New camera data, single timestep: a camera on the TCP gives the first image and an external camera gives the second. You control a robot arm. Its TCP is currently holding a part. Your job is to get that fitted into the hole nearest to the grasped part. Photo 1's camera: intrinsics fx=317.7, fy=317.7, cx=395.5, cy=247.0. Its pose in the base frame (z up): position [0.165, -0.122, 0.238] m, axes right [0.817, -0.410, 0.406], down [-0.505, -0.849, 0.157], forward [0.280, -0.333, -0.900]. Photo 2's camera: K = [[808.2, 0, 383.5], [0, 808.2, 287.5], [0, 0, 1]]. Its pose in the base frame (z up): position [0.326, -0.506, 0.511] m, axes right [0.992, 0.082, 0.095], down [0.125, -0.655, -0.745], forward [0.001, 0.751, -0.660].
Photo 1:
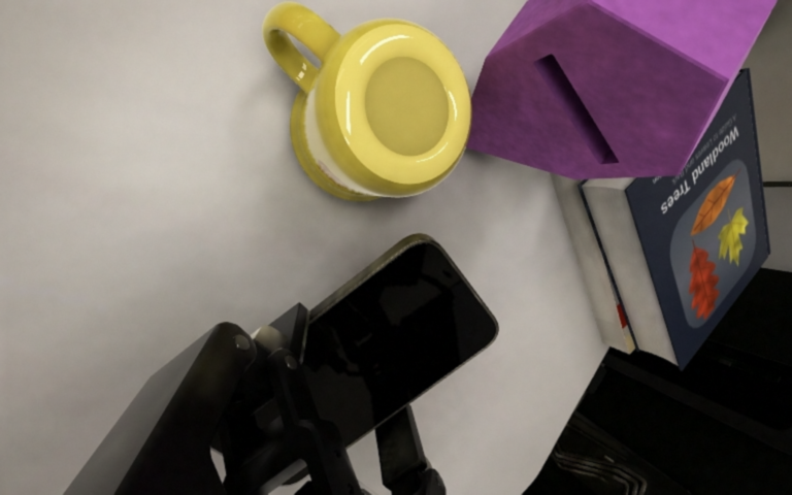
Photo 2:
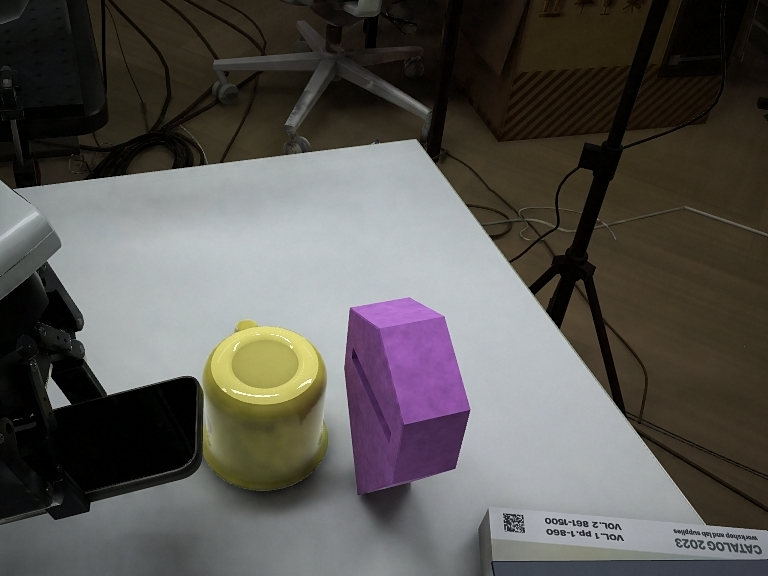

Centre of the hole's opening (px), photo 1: [578, 115]
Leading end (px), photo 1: [468, 281]
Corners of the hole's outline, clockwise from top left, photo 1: [532, 62], [552, 53], [619, 162], [599, 164]
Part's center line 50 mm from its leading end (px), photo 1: [385, 343]
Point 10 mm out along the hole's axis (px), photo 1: [569, 130]
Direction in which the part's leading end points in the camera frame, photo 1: [0.79, -0.61, -0.08]
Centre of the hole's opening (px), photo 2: [370, 393]
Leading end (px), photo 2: [201, 420]
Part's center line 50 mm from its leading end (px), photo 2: [121, 440]
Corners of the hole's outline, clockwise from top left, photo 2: [352, 346], [391, 432], [389, 444], [351, 358]
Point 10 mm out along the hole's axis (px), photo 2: [355, 396]
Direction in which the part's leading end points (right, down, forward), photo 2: [0.97, -0.25, -0.03]
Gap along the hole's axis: 107.8 mm
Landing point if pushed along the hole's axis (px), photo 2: [369, 385]
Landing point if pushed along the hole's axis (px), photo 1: [582, 109]
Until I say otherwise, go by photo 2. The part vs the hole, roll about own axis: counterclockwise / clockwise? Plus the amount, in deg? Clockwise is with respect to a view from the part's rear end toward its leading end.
Counterclockwise, 2°
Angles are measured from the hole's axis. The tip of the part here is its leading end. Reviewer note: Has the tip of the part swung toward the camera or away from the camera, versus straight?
The tip has swung 20° toward the camera.
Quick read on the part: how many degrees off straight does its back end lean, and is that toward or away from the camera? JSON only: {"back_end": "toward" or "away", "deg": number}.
{"back_end": "away", "deg": 20}
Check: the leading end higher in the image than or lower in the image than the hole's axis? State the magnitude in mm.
Higher, 4.9 mm
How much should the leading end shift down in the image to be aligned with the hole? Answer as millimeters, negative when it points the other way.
+4.9
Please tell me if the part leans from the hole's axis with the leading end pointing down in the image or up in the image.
Up
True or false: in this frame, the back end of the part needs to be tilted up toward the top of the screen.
True
